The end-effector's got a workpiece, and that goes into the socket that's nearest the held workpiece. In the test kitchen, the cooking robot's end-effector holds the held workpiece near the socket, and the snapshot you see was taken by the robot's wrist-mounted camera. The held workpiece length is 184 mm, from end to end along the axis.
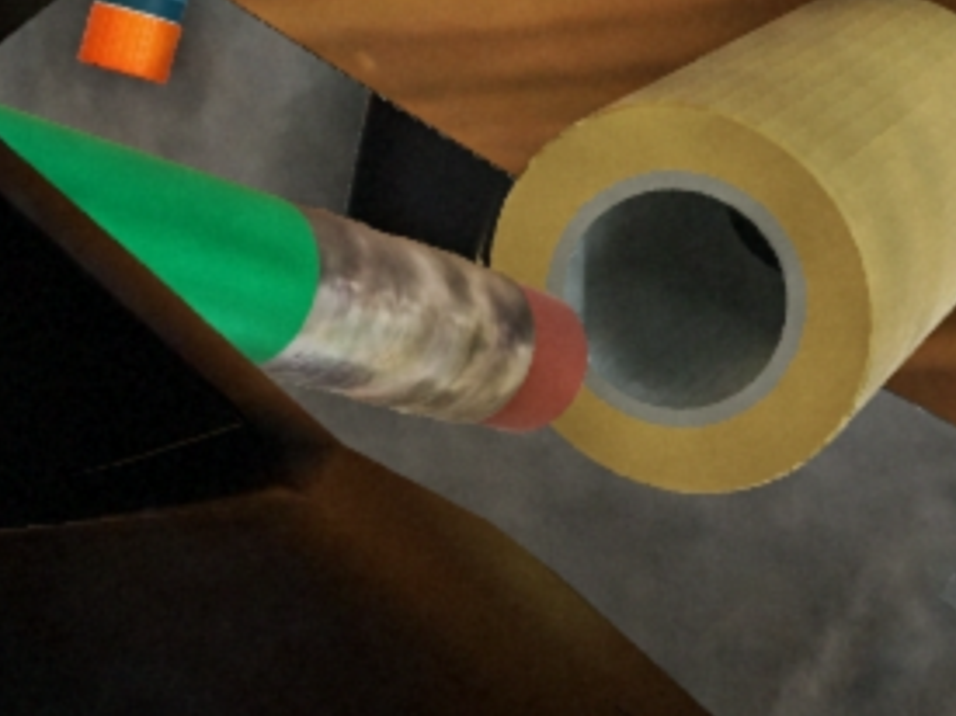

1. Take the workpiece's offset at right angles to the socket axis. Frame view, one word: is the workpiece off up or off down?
up
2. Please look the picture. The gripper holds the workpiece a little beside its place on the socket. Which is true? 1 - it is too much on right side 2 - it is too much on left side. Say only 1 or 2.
2
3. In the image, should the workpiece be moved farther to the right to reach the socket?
Yes
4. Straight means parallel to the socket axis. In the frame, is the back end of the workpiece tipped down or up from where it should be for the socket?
up
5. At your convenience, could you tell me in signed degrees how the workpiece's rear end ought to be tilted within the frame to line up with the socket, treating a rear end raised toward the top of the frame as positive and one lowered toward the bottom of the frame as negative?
-21°
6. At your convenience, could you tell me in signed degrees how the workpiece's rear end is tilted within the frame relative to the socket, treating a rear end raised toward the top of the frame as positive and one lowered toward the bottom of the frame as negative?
+21°
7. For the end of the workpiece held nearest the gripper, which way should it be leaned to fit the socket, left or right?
right
